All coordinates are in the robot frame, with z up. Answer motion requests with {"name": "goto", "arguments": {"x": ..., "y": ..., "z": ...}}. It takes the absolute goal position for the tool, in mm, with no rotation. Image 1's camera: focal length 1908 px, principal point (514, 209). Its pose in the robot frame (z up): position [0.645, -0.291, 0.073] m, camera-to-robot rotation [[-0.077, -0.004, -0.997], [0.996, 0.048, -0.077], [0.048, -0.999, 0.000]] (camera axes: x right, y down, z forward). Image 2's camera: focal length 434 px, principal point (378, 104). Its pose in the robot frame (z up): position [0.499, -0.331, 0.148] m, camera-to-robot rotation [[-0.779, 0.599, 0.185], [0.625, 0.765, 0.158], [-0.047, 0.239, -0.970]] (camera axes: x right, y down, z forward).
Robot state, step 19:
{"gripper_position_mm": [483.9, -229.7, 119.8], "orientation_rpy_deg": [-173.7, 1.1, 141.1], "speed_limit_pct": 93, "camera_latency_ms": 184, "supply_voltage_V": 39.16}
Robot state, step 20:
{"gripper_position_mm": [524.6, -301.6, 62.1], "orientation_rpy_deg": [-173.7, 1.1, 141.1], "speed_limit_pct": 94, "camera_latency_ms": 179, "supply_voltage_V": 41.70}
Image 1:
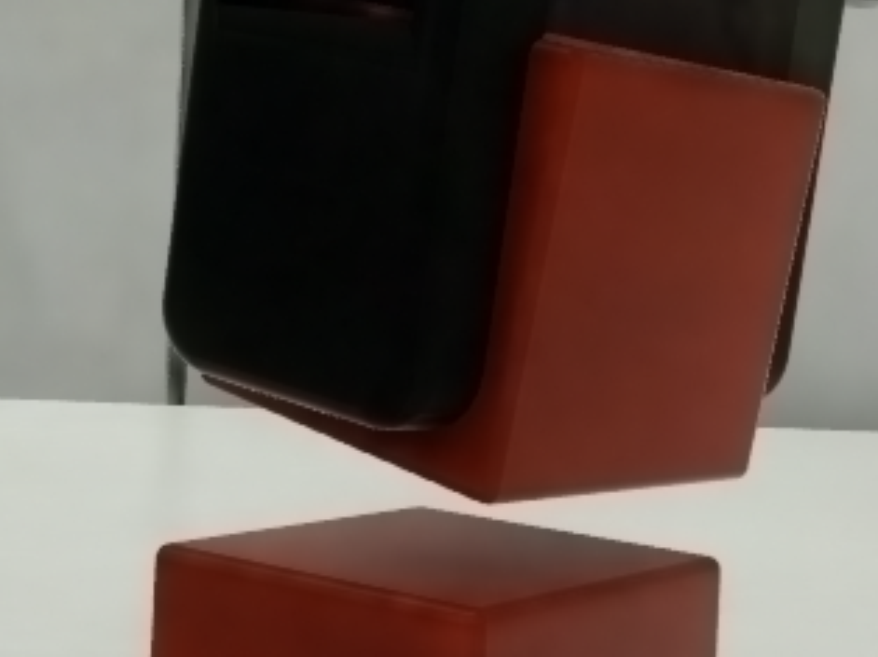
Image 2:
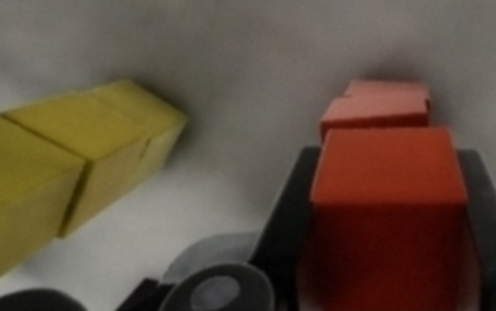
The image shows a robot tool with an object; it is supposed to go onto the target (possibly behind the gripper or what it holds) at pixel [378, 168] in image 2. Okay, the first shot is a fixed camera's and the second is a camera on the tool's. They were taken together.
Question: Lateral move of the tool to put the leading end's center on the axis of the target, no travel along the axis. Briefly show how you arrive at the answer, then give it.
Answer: Now at [524.6, -301.6, 62.1]
Move by [2.7, -1.3, 0.0]
x: 524.6 + 2.7 = 527.3
y: -301.6 - 1.3 = -302.9
z: 62.1 + 0.0 = 62.1
So: {"name": "goto", "arguments": {"x": 527.3, "y": -302.9, "z": 62.1}}
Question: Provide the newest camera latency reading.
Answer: 179 ms
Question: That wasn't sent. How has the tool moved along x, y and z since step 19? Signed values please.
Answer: [40.7, -71.9, -57.7]
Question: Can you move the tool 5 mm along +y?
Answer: {"name": "goto", "arguments": {"x": 524.6, "y": -296.6, "z": 62.1}}
